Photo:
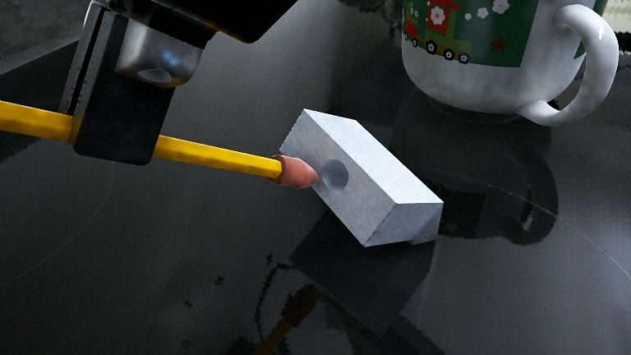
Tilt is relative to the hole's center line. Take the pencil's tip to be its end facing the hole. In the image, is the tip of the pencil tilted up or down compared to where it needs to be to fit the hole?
down
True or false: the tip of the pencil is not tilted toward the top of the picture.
True
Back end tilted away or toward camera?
away
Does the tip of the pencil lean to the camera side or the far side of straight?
It leans to the camera side, by 2°.
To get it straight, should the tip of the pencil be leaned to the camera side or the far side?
Lean it 2° to the far side.
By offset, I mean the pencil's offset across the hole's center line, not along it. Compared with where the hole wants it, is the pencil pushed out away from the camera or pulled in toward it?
Pushed out
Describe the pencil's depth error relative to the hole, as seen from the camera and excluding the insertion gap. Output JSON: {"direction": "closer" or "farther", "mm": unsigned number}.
{"direction": "farther", "mm": 10.5}
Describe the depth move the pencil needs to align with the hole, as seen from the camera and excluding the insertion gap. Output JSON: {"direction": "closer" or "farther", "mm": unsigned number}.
{"direction": "closer", "mm": 10.5}
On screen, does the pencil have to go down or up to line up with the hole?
Up
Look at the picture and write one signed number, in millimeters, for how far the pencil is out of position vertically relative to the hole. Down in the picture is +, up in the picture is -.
+1.1 mm
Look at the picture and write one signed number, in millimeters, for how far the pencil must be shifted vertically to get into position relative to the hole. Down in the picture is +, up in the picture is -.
-1.1 mm
